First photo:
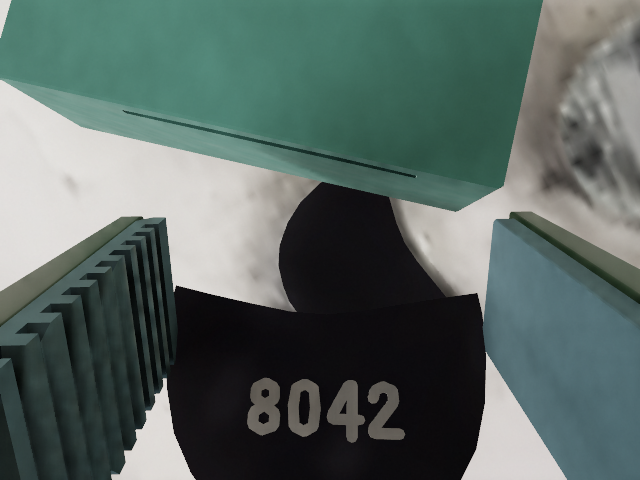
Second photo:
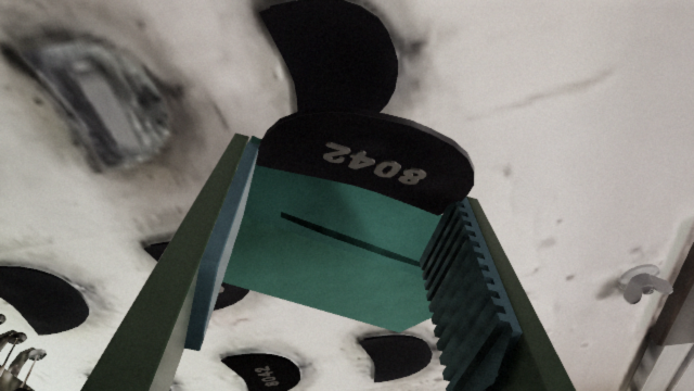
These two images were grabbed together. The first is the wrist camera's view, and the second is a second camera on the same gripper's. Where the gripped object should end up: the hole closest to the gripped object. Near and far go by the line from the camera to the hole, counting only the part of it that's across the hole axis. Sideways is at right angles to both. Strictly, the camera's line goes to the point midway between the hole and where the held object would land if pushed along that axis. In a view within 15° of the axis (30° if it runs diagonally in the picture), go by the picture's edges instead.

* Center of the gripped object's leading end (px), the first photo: (326, 287)
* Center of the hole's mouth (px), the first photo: (267, 143)
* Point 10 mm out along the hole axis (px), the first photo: (254, 197)
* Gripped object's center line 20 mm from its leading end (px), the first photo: (322, 408)
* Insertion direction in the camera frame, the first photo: [0.23, -0.97, 0.07]
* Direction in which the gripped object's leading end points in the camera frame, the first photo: [0.04, -0.94, 0.33]
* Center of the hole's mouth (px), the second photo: (358, 243)
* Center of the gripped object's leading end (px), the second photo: (350, 190)
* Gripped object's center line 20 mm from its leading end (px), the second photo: (375, 163)
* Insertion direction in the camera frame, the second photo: [-0.50, 0.48, 0.72]
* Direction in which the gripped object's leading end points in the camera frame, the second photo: [-0.29, 0.32, 0.90]
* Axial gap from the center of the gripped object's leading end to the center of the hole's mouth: 22.6 mm
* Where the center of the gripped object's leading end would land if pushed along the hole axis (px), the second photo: (313, 226)
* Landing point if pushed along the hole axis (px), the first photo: (355, 163)
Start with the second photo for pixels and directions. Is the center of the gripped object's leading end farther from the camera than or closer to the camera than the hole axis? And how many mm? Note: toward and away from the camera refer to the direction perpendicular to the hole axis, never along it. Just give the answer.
9.5 mm closer
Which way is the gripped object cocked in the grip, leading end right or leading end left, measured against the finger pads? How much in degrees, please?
3° left
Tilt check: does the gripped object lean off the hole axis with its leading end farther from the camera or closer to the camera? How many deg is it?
19° farther
